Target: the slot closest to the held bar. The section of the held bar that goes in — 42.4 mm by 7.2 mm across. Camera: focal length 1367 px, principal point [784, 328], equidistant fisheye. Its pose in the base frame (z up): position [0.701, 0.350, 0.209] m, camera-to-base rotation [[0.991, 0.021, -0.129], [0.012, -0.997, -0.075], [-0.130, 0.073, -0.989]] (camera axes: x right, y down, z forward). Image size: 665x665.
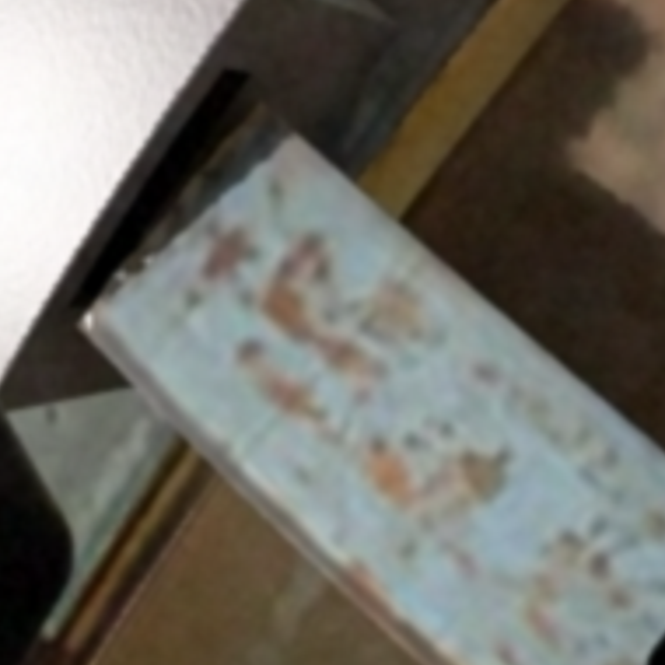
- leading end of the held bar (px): [171, 214]
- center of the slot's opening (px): [155, 191]
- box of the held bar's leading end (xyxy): [73, 96, 272, 329]
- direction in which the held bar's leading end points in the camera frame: [-0.77, -0.63, 0.12]
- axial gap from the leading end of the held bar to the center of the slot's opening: 2.7 mm
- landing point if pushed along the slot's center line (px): [160, 203]
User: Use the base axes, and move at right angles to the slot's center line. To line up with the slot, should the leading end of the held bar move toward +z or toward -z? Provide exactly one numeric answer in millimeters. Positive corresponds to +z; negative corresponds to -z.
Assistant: 3.4
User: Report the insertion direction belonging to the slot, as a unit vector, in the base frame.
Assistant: [-0.77, 0.63, 0.00]
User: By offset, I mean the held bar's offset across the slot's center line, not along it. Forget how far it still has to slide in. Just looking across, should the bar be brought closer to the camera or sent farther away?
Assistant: closer
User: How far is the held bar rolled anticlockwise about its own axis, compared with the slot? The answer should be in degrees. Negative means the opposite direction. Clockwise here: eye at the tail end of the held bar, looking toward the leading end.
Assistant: -14
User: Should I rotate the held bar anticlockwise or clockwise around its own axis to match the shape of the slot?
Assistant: anticlockwise
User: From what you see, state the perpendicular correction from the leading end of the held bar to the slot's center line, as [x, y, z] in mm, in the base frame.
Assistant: [1.3, 1.6, 3.4]
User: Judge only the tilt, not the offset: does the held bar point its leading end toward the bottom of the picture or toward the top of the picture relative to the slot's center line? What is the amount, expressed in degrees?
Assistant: 0 degrees
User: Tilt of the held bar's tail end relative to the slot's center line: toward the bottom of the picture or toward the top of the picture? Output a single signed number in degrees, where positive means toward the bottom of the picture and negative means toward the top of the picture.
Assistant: 0
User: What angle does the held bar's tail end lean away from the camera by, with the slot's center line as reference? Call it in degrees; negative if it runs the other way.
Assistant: -4
